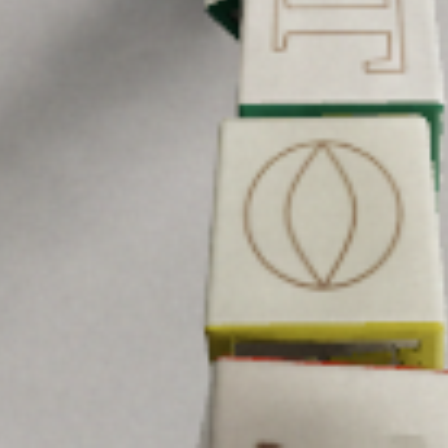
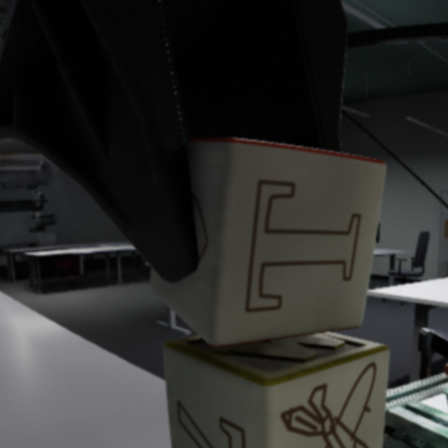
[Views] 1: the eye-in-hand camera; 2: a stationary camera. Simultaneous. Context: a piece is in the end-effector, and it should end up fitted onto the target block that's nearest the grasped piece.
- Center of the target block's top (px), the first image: [328, 390]
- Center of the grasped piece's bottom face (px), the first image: [329, 402]
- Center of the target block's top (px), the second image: [275, 343]
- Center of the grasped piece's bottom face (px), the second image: [250, 309]
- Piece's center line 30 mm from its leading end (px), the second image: [267, 146]
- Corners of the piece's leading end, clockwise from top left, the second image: [148, 292], [275, 283], [364, 329], [211, 351]
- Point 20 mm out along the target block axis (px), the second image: [276, 229]
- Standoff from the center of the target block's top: 5.0 mm
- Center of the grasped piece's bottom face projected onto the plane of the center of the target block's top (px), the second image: [250, 335]
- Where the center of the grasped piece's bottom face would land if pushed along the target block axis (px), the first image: [329, 359]
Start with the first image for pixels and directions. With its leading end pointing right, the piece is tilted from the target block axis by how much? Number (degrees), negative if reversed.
1
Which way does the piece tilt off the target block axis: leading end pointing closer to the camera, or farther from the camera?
Closer
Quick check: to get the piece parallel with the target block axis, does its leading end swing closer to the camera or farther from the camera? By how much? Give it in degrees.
Farther, 9°
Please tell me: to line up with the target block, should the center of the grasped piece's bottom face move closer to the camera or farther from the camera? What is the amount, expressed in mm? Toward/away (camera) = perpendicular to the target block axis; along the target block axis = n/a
Farther, 7.4 mm
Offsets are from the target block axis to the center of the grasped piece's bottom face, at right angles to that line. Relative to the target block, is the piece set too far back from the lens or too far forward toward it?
Too far forward toward the lens, 7.4 mm.
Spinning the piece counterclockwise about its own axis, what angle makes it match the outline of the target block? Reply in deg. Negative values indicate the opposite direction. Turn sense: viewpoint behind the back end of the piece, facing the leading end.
9
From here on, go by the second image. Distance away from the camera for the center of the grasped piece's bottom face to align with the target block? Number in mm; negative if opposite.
-5.9
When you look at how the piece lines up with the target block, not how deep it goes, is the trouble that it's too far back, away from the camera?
Yes
